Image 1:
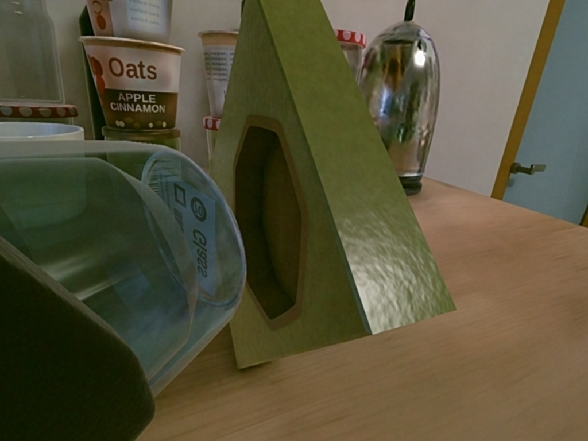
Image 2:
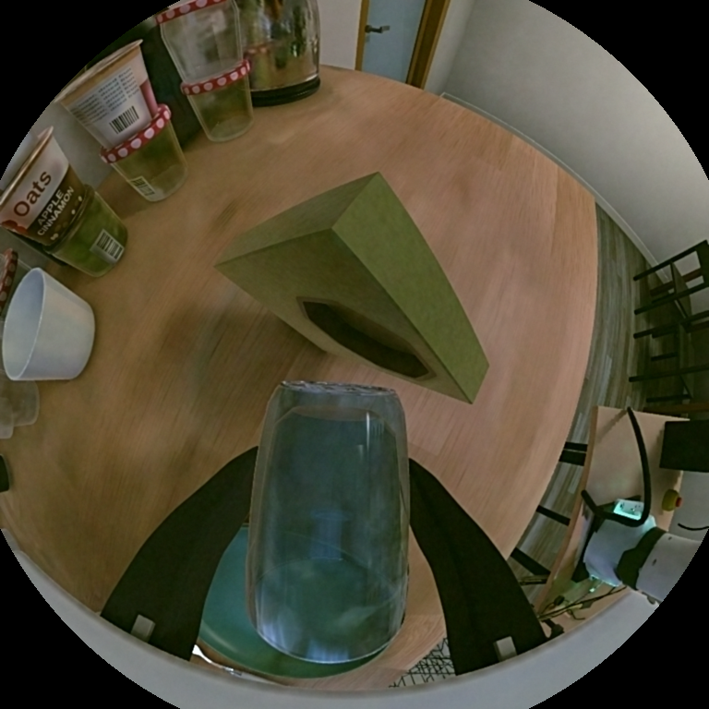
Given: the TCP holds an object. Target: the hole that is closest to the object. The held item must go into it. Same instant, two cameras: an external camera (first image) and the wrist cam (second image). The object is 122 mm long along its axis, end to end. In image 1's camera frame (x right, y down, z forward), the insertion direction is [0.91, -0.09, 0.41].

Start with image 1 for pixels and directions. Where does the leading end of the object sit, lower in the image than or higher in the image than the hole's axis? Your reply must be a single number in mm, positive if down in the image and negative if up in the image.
0.4
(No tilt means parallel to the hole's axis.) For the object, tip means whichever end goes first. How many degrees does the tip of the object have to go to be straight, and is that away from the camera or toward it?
22°, toward the camera
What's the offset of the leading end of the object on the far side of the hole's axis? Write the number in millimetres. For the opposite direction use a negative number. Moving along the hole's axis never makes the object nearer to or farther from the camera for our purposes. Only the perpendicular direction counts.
0.6
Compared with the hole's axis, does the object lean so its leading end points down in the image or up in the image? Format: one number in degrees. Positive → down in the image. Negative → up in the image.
-17
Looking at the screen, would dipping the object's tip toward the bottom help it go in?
Yes
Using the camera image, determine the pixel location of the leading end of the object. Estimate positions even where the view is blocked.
(190,231)
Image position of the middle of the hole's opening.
(259,222)
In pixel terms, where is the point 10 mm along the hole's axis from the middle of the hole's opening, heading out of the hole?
(227,225)
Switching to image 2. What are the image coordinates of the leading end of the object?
(337,385)
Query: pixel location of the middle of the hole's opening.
(363,342)
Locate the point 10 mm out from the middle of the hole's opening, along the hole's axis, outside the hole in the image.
(351,363)
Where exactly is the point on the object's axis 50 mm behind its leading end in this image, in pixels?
(331,497)
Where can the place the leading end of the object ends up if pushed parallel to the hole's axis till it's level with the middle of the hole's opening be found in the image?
(362,342)
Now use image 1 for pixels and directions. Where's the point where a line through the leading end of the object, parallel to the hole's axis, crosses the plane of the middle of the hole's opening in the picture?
(259,223)
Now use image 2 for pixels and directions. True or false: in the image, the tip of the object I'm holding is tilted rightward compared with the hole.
False
